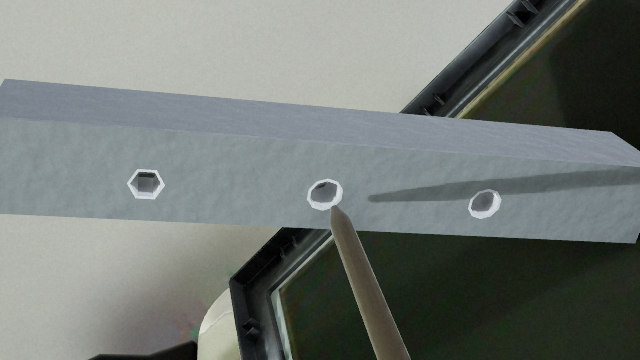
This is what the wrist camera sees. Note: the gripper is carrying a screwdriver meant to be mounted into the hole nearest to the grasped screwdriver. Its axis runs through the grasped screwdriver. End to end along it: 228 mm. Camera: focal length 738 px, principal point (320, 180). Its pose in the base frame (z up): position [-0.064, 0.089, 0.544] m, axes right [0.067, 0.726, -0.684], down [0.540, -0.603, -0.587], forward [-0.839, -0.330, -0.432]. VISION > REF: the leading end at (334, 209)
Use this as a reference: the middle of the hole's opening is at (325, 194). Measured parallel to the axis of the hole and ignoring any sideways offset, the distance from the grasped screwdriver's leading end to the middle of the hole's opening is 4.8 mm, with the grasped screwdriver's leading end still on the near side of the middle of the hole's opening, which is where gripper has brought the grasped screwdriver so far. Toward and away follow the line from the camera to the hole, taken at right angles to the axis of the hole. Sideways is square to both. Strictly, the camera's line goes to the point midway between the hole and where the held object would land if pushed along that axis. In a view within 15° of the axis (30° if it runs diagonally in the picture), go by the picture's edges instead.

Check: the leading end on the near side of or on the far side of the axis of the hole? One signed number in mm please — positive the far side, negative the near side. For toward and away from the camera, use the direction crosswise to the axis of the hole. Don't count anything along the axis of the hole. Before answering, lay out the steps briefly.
Leading end at (334, 209), hole at (325, 194)
Gap along the axis ≈ 4.8 mm
Pushed straight in, it lands at (330, 200)
Its miss has a component of 7.9 px to the far side
Scale that way ≈ 3.36 px/mm
Offset = 7.9 / 3.36 = 2.4 mm
Answer: 2.4
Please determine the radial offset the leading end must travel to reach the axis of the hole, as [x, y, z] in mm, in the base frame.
[0.0, 0.3, 2.4]
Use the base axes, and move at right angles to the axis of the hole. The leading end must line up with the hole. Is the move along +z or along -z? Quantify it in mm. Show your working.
Move right ≈ -0.7 mm, along [-0.16, 0.91, -0.38]
Move to the far side ≈ -2.3 mm, along [0.07, -0.37, -0.92]
z: -0.7 × -0.38 + -2.3 × -0.92 = 2.4 mm
Answer: +z, 2.4 mm
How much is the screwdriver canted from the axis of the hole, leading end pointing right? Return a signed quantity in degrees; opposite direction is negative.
1
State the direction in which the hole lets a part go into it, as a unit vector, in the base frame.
[-0.98, -0.18, 0.00]
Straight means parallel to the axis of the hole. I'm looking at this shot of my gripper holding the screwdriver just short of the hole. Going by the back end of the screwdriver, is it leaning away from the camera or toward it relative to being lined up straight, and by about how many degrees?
Toward the camera, 4°
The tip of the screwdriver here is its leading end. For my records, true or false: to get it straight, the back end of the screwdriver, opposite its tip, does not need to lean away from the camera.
False
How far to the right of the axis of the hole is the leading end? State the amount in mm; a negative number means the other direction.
0.7
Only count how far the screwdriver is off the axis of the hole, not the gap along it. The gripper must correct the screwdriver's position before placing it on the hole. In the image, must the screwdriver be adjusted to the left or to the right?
To the left
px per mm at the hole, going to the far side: 3.4
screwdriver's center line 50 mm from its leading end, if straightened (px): (388, 327)
